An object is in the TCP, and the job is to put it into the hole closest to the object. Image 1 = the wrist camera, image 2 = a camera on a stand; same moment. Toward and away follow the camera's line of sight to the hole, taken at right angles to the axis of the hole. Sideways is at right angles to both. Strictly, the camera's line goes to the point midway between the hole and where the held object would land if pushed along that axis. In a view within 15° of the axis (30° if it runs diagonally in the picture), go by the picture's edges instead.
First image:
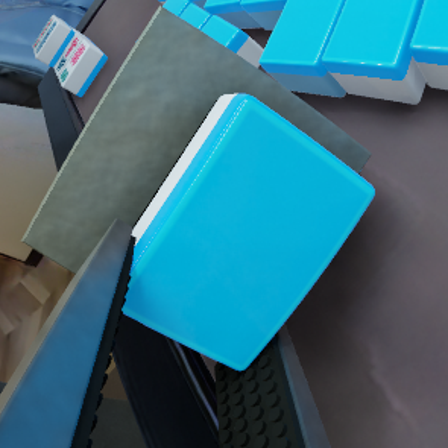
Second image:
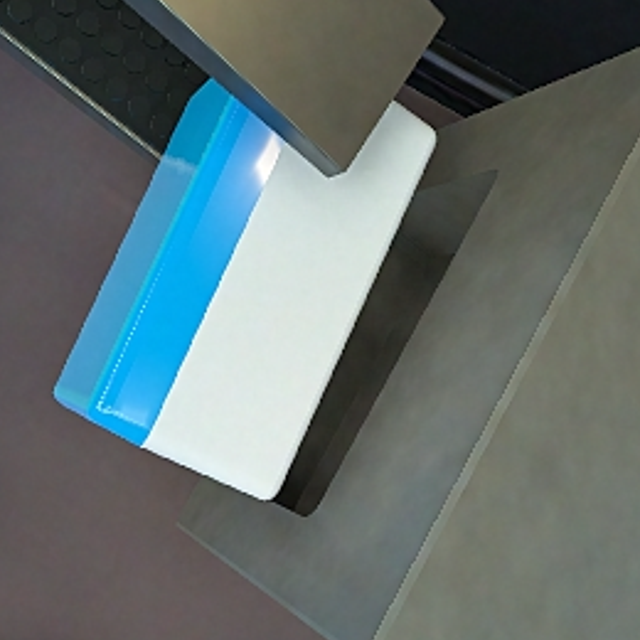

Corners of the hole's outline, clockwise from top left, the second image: (368, 206), (503, 165), (310, 520), (217, 476)
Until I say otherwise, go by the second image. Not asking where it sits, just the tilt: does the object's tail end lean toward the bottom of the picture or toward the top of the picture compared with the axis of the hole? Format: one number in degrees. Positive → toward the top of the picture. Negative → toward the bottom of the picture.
-5
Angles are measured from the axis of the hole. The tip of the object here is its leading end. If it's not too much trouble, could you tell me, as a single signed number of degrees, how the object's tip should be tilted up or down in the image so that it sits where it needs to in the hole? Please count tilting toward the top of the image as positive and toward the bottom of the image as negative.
-5°
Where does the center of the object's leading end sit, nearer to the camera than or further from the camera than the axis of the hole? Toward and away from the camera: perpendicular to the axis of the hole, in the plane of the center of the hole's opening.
Nearer
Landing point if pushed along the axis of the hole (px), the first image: (223, 207)
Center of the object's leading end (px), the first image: (226, 216)
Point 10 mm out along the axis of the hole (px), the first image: (228, 226)
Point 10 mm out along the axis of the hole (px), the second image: (290, 301)
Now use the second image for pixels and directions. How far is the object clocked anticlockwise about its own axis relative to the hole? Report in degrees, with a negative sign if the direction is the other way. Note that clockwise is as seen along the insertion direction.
0
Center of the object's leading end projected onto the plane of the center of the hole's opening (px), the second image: (343, 346)
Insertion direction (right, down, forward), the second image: [0.77, 0.47, 0.43]
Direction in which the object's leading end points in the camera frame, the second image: [0.82, 0.39, 0.42]
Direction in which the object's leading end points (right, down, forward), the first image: [-0.03, -0.16, 0.99]
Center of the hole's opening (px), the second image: (343, 339)
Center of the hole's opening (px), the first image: (224, 213)
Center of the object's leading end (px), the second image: (304, 319)
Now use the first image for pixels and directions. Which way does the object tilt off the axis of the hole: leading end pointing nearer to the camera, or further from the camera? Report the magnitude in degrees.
2° further
